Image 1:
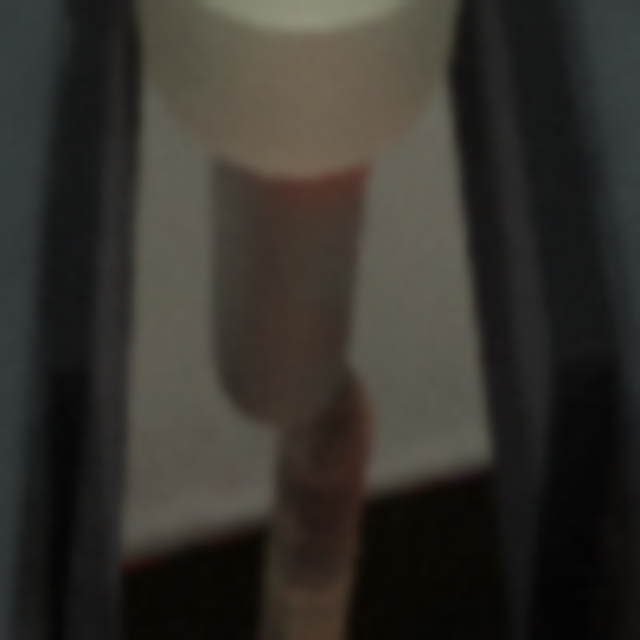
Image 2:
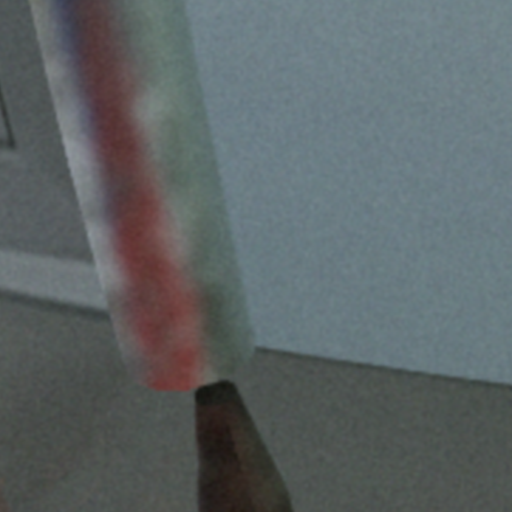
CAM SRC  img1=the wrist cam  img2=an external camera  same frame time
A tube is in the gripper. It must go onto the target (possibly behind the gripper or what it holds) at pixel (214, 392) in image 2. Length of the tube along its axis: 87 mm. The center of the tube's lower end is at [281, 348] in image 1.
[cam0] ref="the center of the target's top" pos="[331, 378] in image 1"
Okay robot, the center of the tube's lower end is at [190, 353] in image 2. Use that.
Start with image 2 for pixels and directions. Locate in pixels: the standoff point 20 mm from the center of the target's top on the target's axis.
[163, 184]

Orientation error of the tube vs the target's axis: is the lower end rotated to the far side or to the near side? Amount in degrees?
0°

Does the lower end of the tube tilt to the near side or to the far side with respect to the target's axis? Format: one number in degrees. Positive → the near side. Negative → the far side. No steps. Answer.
0

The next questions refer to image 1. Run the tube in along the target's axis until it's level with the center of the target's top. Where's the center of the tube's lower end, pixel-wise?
[280, 354]

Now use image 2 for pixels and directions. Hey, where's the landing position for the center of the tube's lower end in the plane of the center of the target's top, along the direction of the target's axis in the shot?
[194, 368]

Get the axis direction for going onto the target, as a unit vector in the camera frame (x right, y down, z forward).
[0.16, 0.93, 0.34]

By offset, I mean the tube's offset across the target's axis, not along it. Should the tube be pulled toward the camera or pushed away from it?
pulled

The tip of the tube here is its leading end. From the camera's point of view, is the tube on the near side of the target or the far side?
The far side.

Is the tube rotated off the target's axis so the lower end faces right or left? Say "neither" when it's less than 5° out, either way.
neither

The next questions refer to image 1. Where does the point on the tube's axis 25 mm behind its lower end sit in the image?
[286, 241]

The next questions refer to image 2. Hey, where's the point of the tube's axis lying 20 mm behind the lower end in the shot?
[141, 149]

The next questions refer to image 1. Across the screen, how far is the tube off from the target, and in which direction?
5 mm to the left

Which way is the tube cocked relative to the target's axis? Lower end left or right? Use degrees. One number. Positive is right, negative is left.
0
